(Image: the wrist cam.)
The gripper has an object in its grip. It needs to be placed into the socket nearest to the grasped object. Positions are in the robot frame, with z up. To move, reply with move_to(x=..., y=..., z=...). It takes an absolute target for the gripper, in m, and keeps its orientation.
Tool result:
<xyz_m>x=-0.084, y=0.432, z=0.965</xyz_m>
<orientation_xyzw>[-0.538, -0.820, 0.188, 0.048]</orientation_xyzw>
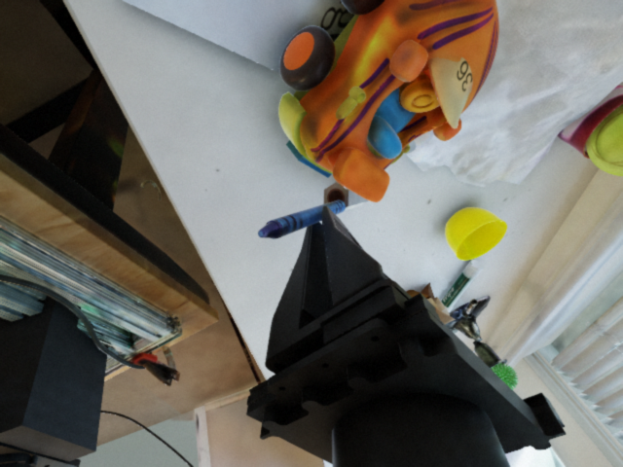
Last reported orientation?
[-0.538, -0.820, 0.188, 0.048]

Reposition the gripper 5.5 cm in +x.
move_to(x=-0.029, y=0.432, z=0.965)
